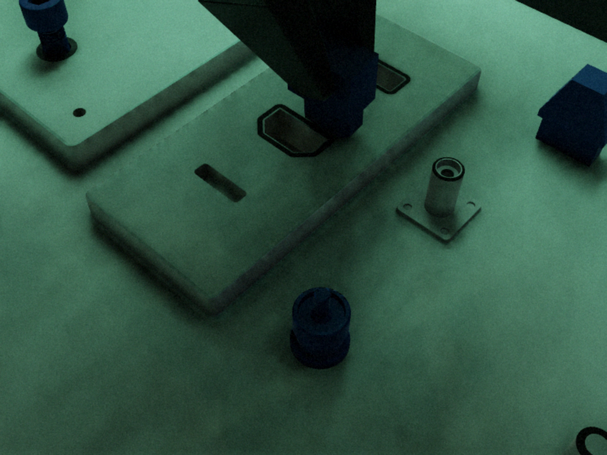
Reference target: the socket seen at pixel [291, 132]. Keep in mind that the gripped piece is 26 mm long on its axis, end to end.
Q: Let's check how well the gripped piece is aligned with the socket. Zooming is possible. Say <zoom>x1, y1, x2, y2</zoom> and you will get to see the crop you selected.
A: <zoom>190, 0, 450, 260</zoom>
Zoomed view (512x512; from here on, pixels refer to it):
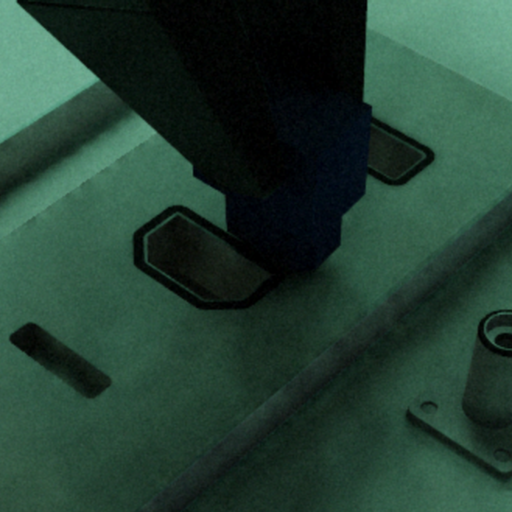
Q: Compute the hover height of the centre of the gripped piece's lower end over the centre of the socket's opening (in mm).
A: 2.6
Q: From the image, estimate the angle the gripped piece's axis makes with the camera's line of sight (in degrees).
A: 42
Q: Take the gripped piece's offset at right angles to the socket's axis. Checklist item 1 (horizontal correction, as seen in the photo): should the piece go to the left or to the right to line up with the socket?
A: Left
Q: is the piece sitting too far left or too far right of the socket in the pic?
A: too far right
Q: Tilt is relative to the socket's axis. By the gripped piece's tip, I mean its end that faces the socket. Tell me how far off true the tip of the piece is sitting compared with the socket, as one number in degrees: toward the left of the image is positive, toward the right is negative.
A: -2°
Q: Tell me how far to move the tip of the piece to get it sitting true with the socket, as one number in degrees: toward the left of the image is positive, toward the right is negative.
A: 2°
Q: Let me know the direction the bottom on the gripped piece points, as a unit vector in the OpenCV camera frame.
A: [0.03, 0.55, 0.83]
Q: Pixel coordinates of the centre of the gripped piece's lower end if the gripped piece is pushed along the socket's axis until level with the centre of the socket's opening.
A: x=277, y=247
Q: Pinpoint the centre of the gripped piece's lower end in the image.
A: x=278, y=235
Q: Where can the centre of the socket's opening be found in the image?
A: x=200, y=261
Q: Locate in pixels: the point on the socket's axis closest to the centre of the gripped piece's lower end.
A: x=200, y=248
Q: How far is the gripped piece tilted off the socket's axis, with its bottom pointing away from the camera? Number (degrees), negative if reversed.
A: +5
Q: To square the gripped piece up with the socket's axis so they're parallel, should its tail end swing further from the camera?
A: Yes
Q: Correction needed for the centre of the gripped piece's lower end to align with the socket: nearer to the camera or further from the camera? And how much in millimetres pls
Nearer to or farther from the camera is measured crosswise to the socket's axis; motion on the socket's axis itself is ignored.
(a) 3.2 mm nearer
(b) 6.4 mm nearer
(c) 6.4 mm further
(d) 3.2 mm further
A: a
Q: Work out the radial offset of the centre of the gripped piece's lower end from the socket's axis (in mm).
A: 11.7
